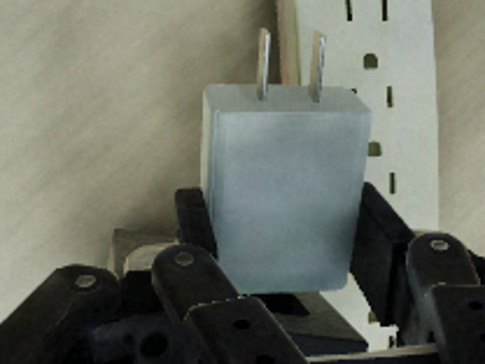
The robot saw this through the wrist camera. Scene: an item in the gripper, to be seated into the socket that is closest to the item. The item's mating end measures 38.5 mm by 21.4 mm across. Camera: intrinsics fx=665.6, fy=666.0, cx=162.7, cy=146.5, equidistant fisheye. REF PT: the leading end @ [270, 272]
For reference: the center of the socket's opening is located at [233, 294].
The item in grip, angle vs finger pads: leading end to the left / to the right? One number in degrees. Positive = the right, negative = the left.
-3
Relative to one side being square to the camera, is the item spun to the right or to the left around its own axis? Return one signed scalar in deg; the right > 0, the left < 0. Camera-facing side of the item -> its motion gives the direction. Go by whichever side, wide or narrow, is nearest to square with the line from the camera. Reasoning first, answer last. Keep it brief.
Across its leading end, its midline runs from [199, 274] to [339, 269]
Square to the camera, that would run from [199, 263] to [342, 280]
So it's rolled about 15° to the right
Final answer: 15
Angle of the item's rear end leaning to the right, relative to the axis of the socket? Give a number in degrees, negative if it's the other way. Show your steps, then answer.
Leading end at [270, 272]
50 mm back along its center line: [290, 90]
If it were straight, that would be at [310, 84]
The difference has a component of 19.2 px to the left
At about 4.07 px/mm, that's 19.2 / 4.07 = 4.7 mm
Its rear end leans asin(4.7 / 50) = 5° that way, so its leading end points to the right
Final answer: -5
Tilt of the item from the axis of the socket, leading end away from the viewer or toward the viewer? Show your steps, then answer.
If it were straight, the item would be seen about 77° from end-on
It's seen about 57° from end-on
Its rear end leans 77 - 57 = 20° toward the viewer, so its leading end points away from the viewer
Final answer: away
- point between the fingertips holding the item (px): [272, 216]
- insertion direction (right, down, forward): [-0.19, 0.98, 0.07]
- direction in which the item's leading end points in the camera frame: [-0.02, 0.92, 0.38]
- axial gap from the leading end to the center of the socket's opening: 8.7 mm
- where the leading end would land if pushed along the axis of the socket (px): [263, 303]
